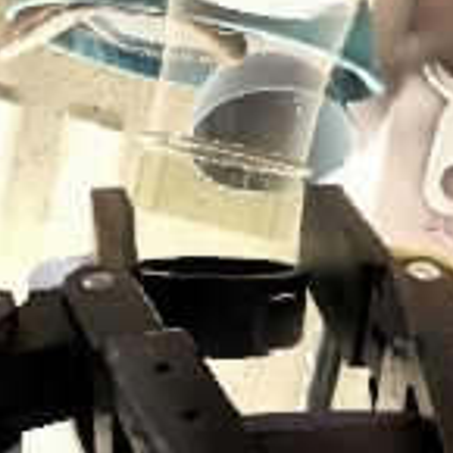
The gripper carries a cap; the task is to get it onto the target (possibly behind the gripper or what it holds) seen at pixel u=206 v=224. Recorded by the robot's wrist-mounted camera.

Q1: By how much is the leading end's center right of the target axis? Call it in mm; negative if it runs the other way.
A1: 3.4
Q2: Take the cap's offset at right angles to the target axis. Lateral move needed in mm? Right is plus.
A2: -3.4 mm
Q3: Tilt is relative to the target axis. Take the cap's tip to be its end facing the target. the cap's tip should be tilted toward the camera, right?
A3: no
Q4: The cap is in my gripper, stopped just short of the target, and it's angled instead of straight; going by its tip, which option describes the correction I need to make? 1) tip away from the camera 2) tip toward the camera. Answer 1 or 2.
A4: 1
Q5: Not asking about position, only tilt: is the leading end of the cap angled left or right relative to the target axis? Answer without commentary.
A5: Left
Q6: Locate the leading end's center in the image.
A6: x=213, y=265
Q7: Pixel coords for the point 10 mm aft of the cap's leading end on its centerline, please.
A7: x=212, y=312
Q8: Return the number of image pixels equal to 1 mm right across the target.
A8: 4.7
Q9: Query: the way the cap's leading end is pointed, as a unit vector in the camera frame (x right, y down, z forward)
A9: [0.01, -1.00, -0.01]
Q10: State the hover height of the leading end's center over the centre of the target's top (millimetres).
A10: 8.1
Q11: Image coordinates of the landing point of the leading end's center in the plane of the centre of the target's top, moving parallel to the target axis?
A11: x=221, y=228
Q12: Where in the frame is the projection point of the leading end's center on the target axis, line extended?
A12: x=197, y=261
